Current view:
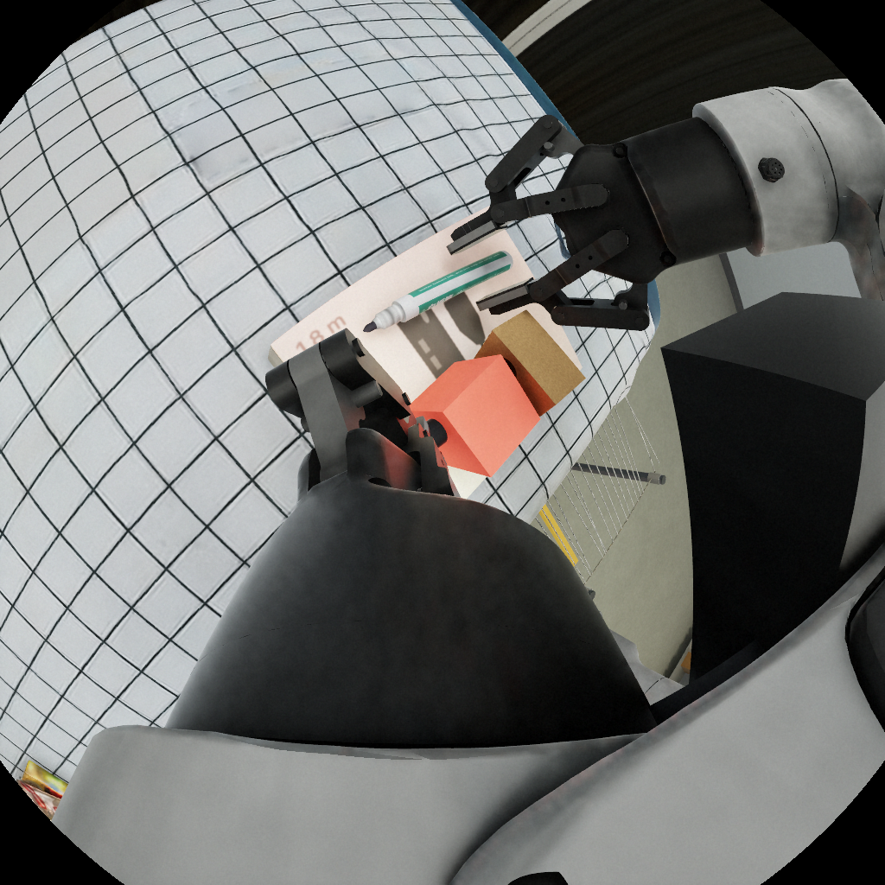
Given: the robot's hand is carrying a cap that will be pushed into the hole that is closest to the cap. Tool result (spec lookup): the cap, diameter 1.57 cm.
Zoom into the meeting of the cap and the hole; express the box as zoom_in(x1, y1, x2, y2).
zoom_in(380, 300, 550, 470)
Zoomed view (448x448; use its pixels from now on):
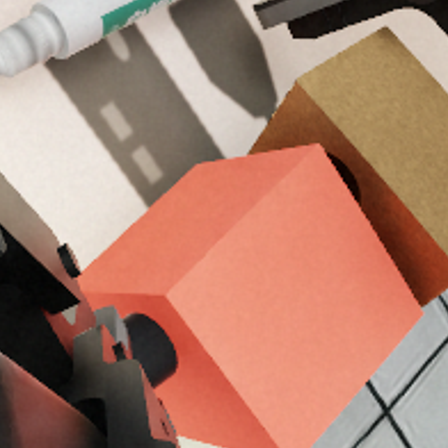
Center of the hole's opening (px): (332, 183)
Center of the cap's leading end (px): (151, 344)
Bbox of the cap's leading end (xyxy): [124, 311, 178, 377]
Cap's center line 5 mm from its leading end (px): (133, 357)
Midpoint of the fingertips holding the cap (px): (94, 398)
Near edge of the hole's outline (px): (350, 170)
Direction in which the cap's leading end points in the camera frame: [0.69, -0.52, 0.51]
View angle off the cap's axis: 59°
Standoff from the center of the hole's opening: 60.0 mm
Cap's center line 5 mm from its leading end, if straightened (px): (132, 358)
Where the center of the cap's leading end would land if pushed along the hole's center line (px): (342, 203)

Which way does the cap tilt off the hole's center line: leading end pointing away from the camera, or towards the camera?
Away

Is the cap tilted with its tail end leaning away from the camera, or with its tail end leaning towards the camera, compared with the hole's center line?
Towards

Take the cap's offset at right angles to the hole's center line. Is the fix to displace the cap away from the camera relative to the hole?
No

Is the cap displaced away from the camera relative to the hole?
Yes

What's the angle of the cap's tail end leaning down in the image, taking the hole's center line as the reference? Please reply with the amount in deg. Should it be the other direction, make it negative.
-1
